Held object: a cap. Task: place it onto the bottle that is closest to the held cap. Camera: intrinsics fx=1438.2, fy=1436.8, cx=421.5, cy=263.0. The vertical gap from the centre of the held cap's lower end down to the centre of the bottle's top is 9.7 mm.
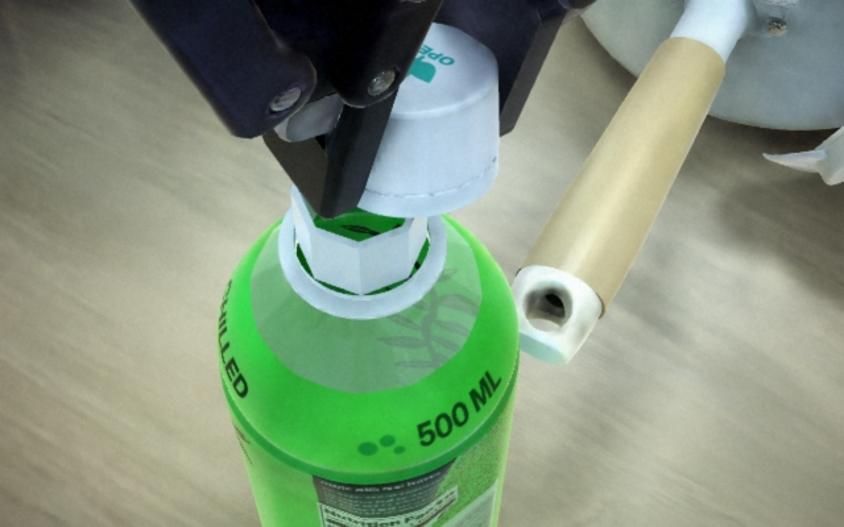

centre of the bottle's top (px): (359, 189)
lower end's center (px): (412, 166)
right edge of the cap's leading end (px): (498, 163)
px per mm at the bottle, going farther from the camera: 4.7
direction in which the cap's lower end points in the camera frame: [0.03, 0.77, 0.64]
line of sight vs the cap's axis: 54°
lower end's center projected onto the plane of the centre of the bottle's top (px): (412, 196)
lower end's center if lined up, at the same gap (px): (357, 159)

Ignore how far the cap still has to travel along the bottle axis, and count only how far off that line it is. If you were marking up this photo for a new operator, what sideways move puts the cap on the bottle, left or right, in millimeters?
Left, 9.5 mm

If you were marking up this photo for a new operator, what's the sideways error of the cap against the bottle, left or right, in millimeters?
Right, 9.5 mm

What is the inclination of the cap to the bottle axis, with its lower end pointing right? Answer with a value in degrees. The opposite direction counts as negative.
1

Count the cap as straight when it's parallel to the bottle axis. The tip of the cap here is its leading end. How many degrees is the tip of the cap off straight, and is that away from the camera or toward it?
21°, toward the camera

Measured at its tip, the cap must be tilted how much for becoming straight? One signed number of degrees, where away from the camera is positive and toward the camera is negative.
+21°

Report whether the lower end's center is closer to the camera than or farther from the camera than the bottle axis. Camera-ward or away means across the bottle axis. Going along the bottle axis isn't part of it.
closer

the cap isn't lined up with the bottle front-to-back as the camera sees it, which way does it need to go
back, away from the camera
